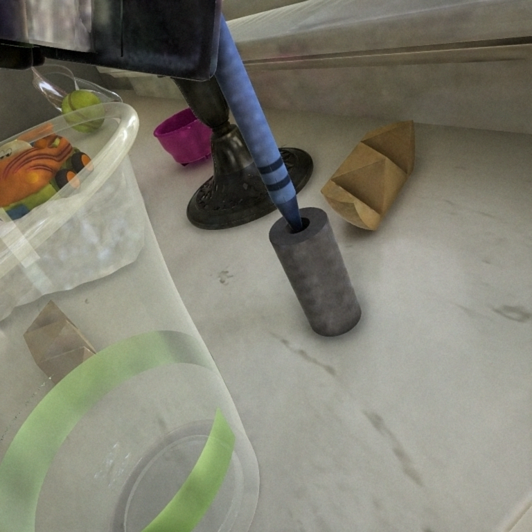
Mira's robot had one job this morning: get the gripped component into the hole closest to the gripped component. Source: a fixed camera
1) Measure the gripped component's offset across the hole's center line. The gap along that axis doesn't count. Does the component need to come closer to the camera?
No.
